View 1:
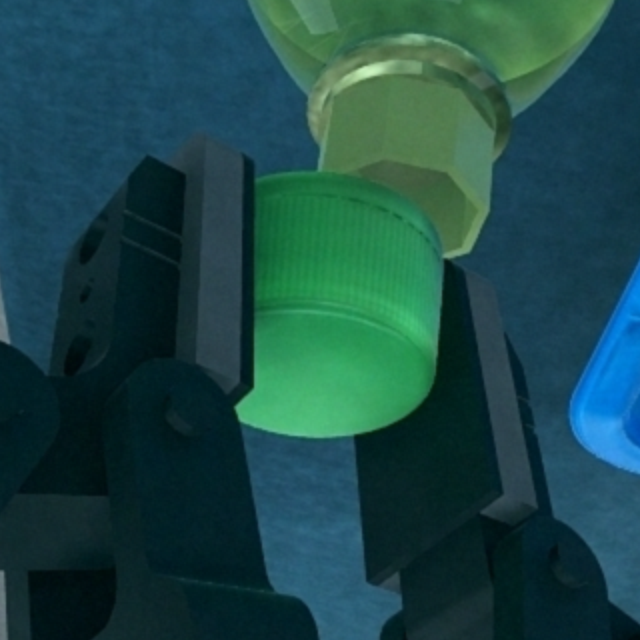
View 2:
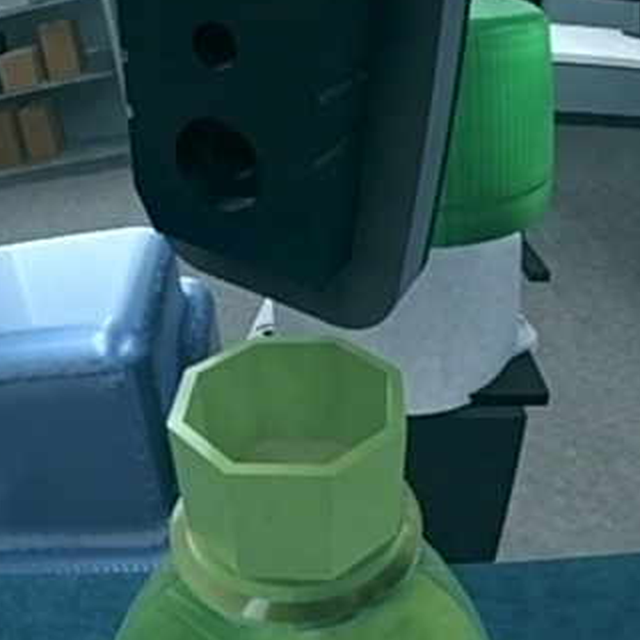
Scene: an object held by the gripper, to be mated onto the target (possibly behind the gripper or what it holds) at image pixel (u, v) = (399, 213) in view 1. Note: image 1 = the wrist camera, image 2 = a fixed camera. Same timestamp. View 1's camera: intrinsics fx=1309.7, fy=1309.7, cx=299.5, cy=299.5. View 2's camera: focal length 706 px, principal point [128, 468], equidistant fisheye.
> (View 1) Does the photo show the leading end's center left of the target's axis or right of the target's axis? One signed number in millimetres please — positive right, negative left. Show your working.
Leading end at [317, 252], target at [399, 213]
Gap along the axis ≈ 18.7 mm
Pushed straight on, it lands at [335, 141]
Its miss has a component of 73.6 px left
Scale that way ≈ 7.41 px/mm
Offset = 73.6 / 7.41 = 9.9 mm
So: -9.9

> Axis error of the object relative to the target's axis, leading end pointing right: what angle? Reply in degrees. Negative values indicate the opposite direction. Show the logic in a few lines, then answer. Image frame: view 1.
Leading end at [317, 252]
10 mm back along its center line: [312, 319]
If it were straight, that would be at [307, 318]
The difference has a component of 5.2 px right
At about 8.44 px/mm, that's 5.2 / 8.44 = 0.6 mm
Its back end leans asin(0.6 / 10) = 3° that way, so its leading end points left
So: -3

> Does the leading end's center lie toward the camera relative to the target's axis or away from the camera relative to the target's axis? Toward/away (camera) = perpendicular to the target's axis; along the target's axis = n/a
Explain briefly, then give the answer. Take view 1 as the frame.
View 1: leading end at [317, 252], target at [399, 213]
View 2: leading end at [396, 180], target at [291, 397]
Let g be the gap along the axis, d the offset away from view 1's camera, and s the offset to the right in view 1
s ≈ -9.9 mm
In view 1 it looks 5.9 mm out along the axis: 0.76 g + 0.64 d + 0.02 s = 5.9
In view 2 it looks 12.6 mm across the axis (right is positive): -1.0 d + 0.01 s = 12.6
Solving: g = 18.7 mm, d = -12.7 mm
So: Toward
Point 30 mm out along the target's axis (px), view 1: [379, 395]
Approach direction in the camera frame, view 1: [0.13, -0.80, 0.58]
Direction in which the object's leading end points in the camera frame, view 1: [0.07, -0.81, 0.58]
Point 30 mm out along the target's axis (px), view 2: [260, 99]
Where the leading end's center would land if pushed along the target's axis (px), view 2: [397, 338]
